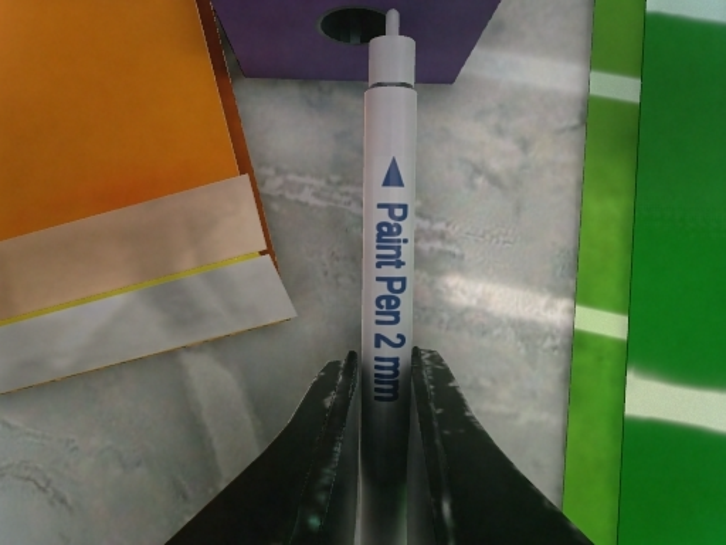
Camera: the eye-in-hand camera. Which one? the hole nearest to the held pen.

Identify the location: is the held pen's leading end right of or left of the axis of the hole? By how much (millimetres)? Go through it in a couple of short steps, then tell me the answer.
Leading end at [392, 9], hole at [356, 27]
Gap along the axis ≈ 0.9 mm
Pushed straight in, it lands at [392, 4]
Its miss has a component of 35.7 px right
Scale that way ≈ 5.52 px/mm
Offset = 35.7 / 5.52 = 6.5 mm
So: Right, 6.5 mm
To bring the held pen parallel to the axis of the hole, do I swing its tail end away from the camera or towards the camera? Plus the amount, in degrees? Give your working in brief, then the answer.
If it were straight, the held pen would be seen about 62° from end-on
It's seen about 69° from end-on
Its tail end leans 69 - 62 = 7° away from the camera, so its leading end points towards the camera
So: Towards, 7°
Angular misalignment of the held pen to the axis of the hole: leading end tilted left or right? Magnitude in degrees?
0°
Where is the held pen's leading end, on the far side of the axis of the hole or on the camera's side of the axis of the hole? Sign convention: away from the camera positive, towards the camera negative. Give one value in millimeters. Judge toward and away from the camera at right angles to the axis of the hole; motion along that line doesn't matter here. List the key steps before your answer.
Leading end at [392, 9], hole at [356, 27]
Gap along the axis ≈ 0.9 mm
Pushed straight in, it lands at [392, 4]
Its miss has a component of 22.8 px towards the camera
Scale that way ≈ 2.8 px/mm
Offset = 22.8 / 2.8 = 8.1 mm
So: -8.1
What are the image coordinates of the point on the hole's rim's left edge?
[320, 26]
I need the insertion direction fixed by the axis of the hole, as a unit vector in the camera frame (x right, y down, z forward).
[0.01, -1.00, 0.02]
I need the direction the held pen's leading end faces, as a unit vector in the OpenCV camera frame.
[0.01, -1.00, -0.10]
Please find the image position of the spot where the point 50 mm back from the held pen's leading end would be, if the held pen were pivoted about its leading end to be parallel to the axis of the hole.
[388, 298]
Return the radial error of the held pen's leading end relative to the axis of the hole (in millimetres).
10.4 mm
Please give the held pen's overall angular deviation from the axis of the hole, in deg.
7°
